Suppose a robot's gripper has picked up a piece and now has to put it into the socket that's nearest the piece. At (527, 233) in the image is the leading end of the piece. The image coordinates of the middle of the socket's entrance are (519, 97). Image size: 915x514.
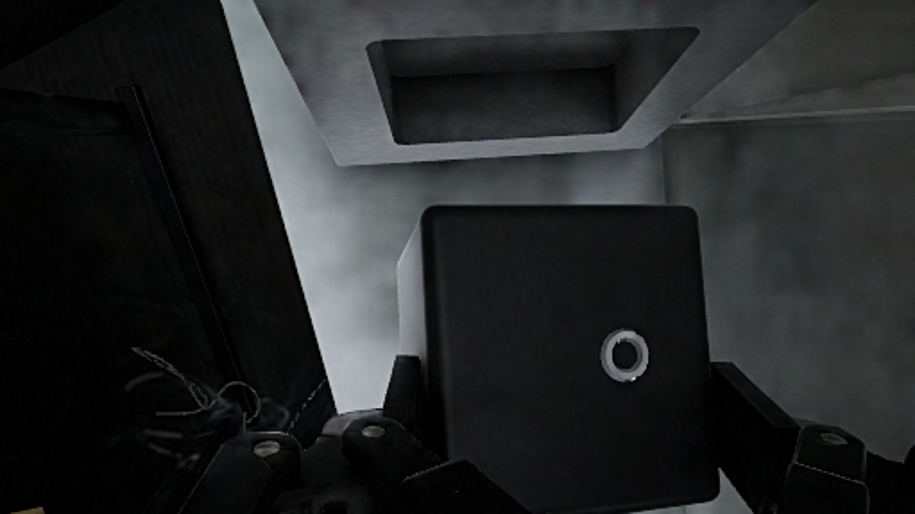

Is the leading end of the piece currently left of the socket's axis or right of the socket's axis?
left
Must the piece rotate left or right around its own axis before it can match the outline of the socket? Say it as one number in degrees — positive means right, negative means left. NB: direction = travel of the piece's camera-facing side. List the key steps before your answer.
Across its leading end, its midline runs from (403, 235) to (639, 232)
Matched to the socket, that would run from (402, 240) to (649, 227)
So it's rolled about 10° right
Final answer: -10
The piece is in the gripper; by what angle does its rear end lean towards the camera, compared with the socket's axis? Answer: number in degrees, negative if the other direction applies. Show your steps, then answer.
If it were straight, the piece would be seen about 82° from end-on
It's seen about 78° from end-on
Its rear end leans 82 - 78 = 4° towards the camera, so its leading end points away from the camera
Final answer: 4
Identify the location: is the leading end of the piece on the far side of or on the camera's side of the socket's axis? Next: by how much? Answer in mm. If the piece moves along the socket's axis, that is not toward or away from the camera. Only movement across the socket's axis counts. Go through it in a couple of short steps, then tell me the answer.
Leading end at (527, 233), socket at (519, 97)
Gap along the axis ≈ 35.7 mm
Pushed straight in, it lands at (518, 115)
Its miss has a component of 17.9 px away from the camera
Scale that way ≈ 1.22 px/mm
Offset = 17.9 / 1.22 = 14.7 mm
Final answer: far side, 14.7 mm
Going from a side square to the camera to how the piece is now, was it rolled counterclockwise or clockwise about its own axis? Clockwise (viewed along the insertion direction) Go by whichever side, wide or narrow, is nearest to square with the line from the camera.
clockwise
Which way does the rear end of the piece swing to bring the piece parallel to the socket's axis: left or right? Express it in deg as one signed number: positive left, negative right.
0
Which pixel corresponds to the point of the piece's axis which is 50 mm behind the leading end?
(540, 400)
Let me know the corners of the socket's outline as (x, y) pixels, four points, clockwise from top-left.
(366, 40), (718, 25), (615, 133), (386, 146)
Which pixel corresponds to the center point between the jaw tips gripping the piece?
(556, 377)
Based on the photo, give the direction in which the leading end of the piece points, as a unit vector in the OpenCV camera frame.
[-0.07, -1.00, 0.07]
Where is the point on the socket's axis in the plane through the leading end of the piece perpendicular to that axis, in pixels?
(530, 225)
